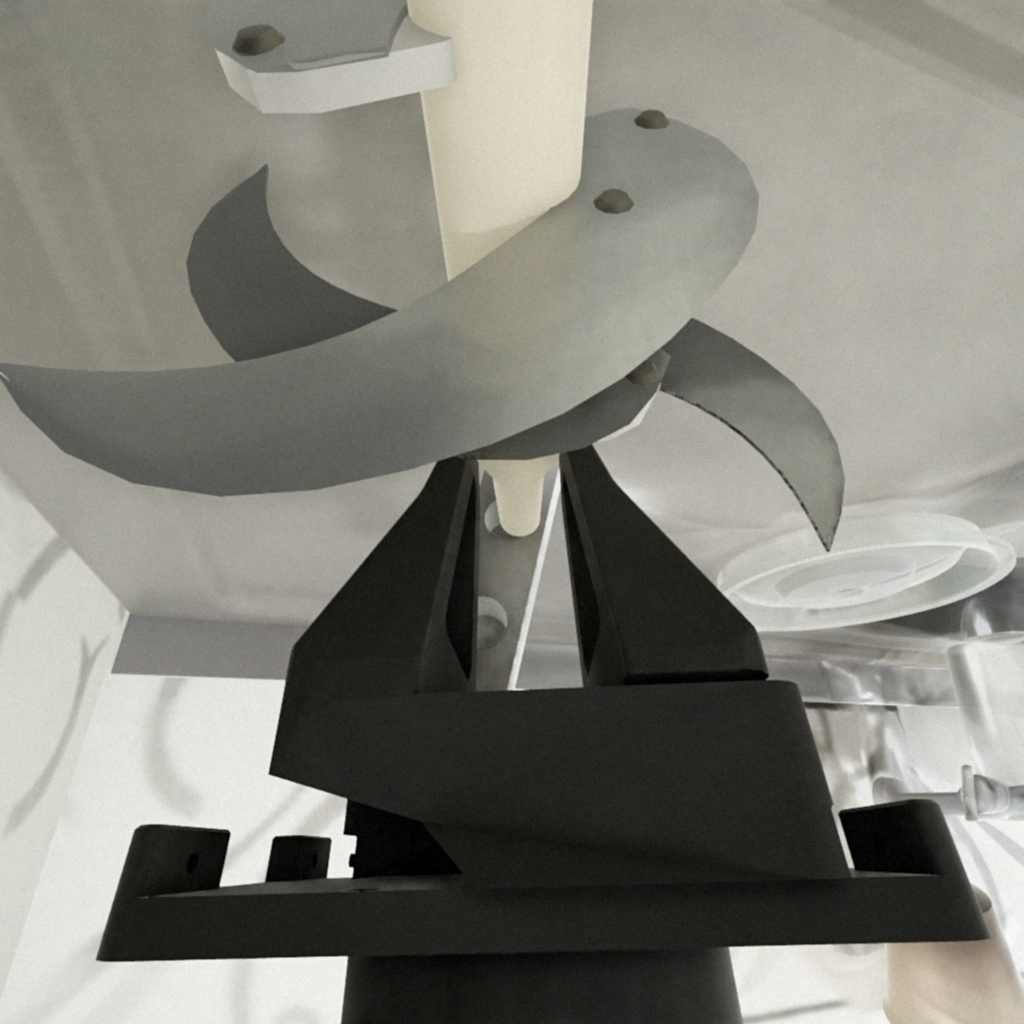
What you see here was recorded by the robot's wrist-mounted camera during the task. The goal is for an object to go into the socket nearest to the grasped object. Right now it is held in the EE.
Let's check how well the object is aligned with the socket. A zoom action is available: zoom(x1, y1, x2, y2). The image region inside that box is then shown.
zoom(420, 390, 580, 550)
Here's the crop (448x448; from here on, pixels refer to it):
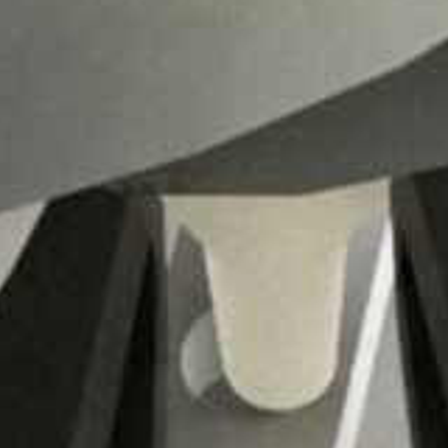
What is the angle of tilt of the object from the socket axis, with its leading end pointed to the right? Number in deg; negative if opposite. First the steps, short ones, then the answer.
Leading end at [279, 361]
50 mm back along its center line: [267, 40]
If it were straight, that would be at [282, 73]
The difference has a component of 14.1 px to the left
At about 12.44 px/mm, that's 14.1 / 12.44 = 1.1 mm
Its rear end leans asin(1.1 / 50) = 1° that way, so its leading end points to the right
So: +1
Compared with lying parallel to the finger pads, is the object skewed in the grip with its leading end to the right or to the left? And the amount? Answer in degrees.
Left, 1°
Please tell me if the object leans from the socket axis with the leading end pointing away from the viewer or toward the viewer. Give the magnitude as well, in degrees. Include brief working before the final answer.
If it were straight, the object would be seen about 27° from end-on
It's seen about 31° from end-on
Its rear end leans 31 - 27 = 4° away from the viewer, so its leading end points toward the viewer
So: Toward, 4°
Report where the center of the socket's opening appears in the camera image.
[248, 358]
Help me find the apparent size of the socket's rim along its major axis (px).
136 px
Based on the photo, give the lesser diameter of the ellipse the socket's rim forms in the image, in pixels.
120 px
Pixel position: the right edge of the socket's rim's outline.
[316, 357]
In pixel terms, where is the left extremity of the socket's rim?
[180, 359]
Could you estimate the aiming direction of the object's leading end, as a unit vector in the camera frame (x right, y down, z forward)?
[0.03, 0.53, 0.85]
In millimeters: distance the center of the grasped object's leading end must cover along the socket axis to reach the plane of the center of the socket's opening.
3.0 mm
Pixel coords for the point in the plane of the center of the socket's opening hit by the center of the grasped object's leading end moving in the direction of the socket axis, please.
[279, 374]
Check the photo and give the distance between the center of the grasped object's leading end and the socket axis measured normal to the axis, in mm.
4.0 mm
